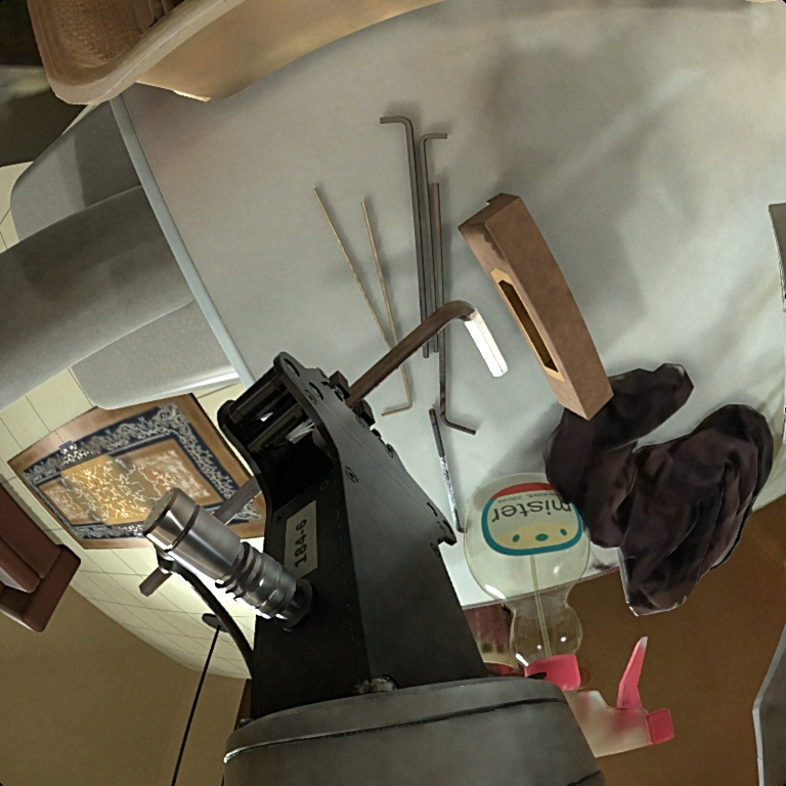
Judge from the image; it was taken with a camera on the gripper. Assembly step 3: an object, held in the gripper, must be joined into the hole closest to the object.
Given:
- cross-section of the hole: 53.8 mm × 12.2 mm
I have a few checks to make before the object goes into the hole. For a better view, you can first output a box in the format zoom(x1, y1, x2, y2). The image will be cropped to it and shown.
zoom(280, 160, 560, 440)
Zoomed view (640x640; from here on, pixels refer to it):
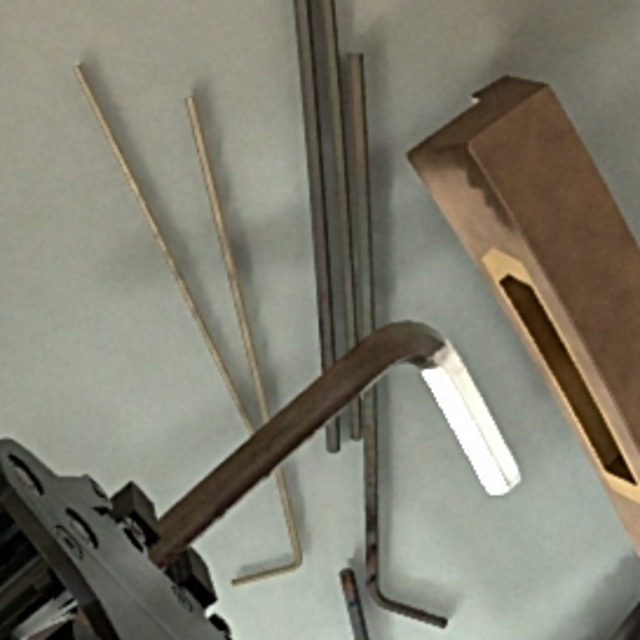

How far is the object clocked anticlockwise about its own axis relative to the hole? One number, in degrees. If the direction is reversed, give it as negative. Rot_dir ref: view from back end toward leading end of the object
-1

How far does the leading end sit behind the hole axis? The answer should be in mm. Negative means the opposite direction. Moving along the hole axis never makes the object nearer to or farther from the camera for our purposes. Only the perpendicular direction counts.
17.7

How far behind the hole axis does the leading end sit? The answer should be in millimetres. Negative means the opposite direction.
17.7

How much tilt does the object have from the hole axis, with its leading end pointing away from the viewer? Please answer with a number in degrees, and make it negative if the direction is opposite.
4

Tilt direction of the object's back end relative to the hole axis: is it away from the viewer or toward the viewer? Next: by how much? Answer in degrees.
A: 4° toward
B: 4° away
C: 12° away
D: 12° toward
A

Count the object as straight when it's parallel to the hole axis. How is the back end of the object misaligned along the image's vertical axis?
Tilted down

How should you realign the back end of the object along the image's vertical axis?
Tilt it up

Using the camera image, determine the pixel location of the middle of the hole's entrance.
(570, 382)

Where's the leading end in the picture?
(475, 384)

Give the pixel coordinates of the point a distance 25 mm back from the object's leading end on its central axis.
(394, 457)

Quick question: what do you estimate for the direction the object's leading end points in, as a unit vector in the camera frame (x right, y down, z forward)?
[0.74, -0.67, 0.07]

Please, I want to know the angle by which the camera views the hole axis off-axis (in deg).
68

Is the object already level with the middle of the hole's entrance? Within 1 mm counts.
no

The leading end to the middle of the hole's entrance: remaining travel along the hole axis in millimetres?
10.5 mm

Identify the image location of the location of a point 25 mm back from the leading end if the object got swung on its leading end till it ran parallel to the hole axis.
(390, 455)
